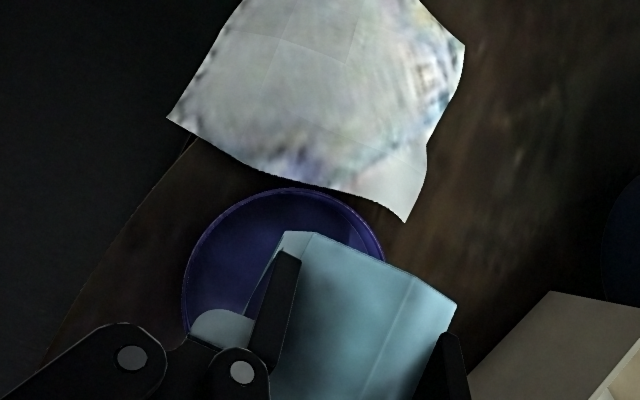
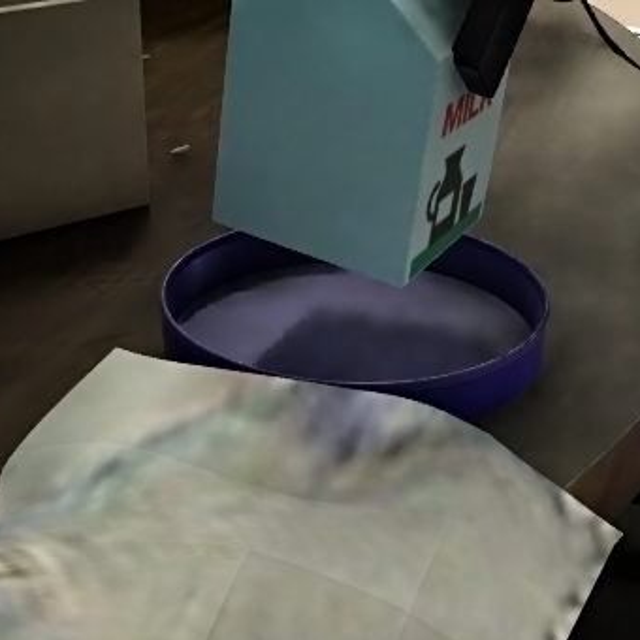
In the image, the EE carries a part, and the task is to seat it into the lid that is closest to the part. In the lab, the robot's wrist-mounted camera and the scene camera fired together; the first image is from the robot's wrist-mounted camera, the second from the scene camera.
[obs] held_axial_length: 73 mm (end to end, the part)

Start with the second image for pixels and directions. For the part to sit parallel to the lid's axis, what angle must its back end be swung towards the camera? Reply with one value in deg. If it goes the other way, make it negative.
-2

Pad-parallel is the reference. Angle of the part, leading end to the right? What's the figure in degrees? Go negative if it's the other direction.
0

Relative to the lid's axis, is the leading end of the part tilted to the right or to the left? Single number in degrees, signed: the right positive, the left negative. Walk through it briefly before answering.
Leading end at x=352, y=220
50 mm back along its center line: x=386, y=25
If it were straight, that would be at x=355, y=19
The difference has a component of 31.0 px to the right
At about 4.46 px/mm, that's 31.0 / 4.46 = 7.0 mm
Its back end leans asin(7.0 / 50) = 8° that way, so its leading end points to the left
So: -8

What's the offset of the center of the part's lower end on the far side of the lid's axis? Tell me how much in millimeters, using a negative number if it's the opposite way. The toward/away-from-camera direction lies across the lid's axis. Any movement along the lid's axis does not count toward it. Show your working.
The second image: leading end at x=352, y=220, lid at x=359, y=291
The first image: leading end at x=309, y=312, lid at x=294, y=295
Let g be the gap along the axis, d the offset away from the second image's camera, and s the offset to the right in the second image
s ≈ -1.8 mm
In the second image it looks 17.3 mm out along the axis: 0.9 g + 0.44 d = 17.3
In the first image it looks 2.6 mm across the axis (down is positive): 0.86 d + 0.51 s = 2.6
Solving: g = 17.2 mm, d = 4.1 mm
So: 4.1
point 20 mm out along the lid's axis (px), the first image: x=308, y=303
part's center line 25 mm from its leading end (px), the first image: x=322, y=326
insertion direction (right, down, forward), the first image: [-0.33, 0.03, 0.94]
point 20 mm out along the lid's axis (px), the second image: x=360, y=217
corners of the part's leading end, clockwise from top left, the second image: x=210, y=221, x=307, y=157, x=481, y=218, x=403, y=291
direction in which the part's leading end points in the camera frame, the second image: [-0.26, 0.84, 0.48]
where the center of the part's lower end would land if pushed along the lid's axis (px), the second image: x=351, y=284
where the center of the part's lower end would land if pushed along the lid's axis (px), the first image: x=297, y=304
